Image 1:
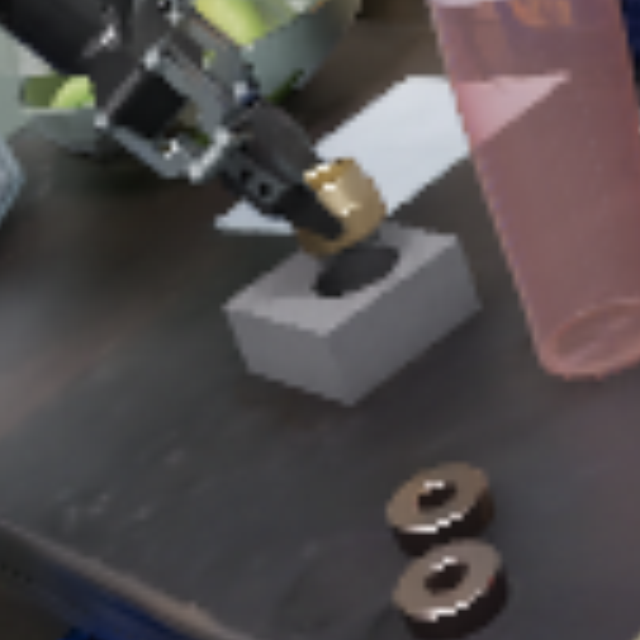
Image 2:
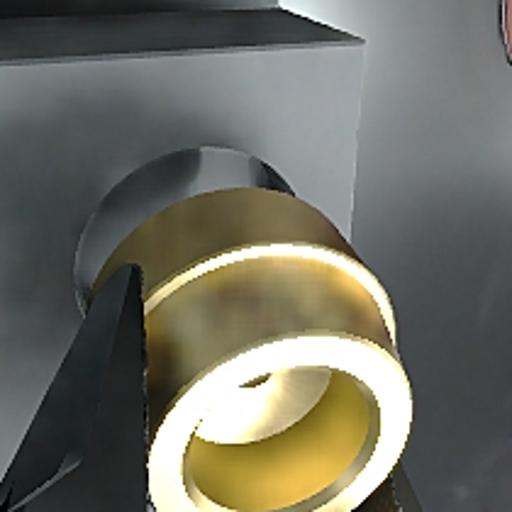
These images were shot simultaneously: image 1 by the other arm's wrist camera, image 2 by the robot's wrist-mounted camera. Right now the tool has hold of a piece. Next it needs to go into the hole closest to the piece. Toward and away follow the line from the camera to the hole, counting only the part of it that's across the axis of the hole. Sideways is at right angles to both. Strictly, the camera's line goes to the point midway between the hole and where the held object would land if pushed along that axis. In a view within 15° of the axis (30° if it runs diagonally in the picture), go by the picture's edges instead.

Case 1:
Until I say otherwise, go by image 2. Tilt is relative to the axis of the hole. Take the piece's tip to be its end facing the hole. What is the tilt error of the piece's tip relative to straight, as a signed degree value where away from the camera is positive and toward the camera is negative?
-2°

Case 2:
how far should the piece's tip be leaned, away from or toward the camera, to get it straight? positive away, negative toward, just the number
+2°

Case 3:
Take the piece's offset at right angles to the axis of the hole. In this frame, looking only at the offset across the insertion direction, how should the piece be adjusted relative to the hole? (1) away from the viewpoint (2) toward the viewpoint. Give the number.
1

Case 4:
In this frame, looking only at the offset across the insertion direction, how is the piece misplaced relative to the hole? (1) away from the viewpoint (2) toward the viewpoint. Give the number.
2

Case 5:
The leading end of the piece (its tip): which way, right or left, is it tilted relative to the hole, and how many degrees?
Right, 6°

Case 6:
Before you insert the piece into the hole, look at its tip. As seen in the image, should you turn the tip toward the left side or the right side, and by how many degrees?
The left side, 6 degrees

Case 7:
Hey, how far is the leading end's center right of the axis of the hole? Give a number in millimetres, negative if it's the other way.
0

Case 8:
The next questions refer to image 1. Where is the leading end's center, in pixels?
(345, 230)

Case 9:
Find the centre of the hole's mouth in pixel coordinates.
(356, 271)

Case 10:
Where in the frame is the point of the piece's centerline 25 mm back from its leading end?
(322, 181)

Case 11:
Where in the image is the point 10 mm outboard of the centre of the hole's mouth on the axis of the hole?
(349, 251)

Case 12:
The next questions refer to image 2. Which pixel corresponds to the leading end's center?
(224, 308)

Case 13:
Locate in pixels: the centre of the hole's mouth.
(196, 261)

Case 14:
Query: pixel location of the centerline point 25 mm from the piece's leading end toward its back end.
(279, 436)

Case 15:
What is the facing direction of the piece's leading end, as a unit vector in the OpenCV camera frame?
[-0.26, -0.41, 0.88]

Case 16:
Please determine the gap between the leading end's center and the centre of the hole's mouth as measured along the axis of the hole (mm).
19 mm

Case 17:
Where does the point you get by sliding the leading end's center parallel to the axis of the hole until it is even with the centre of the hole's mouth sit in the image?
(186, 250)

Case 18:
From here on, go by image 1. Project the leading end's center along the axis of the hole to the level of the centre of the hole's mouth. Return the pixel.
(358, 268)
